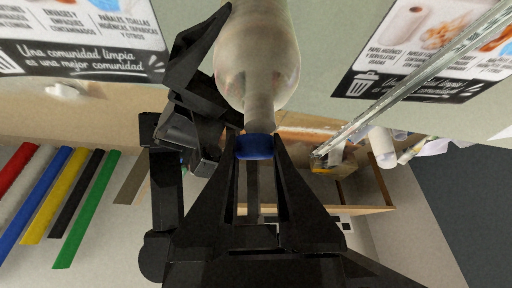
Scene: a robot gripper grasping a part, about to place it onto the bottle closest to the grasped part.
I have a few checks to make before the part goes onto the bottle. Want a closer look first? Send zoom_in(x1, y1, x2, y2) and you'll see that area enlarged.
zoom_in(210, 90, 310, 190)
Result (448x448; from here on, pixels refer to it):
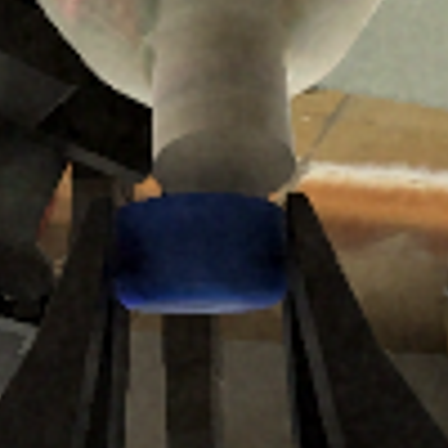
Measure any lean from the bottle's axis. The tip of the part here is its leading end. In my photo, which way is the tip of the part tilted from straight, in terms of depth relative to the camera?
Toward the camera
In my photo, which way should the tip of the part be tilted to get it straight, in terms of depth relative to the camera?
Away from the camera
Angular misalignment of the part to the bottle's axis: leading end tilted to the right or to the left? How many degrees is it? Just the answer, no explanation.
1° right
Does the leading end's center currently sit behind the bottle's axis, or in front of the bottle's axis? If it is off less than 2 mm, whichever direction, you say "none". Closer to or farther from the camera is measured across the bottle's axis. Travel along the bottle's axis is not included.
Behind
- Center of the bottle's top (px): [224, 170]
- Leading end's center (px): [199, 215]
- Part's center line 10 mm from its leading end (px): [201, 273]
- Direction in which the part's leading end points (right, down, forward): [-0.03, -0.98, 0.21]
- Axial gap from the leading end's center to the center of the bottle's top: 6.2 mm
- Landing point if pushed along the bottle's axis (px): [198, 184]
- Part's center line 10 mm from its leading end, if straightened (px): [201, 268]
